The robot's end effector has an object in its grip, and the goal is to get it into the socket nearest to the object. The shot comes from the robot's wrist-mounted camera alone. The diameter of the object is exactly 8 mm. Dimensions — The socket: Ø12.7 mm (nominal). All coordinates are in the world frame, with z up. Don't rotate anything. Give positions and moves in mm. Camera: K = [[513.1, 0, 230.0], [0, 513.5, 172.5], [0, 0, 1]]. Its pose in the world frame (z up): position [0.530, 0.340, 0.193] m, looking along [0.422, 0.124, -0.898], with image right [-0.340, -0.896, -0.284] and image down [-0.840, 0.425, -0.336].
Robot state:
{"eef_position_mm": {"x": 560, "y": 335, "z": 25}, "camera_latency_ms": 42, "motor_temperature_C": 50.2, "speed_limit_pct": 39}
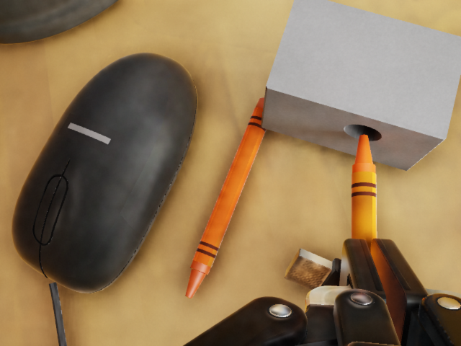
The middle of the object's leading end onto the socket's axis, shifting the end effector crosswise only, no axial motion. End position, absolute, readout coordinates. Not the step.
{"x": 560, "y": 335, "z": 27}
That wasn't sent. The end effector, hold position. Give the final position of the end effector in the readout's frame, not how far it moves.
{"x": 560, "y": 335, "z": 25}
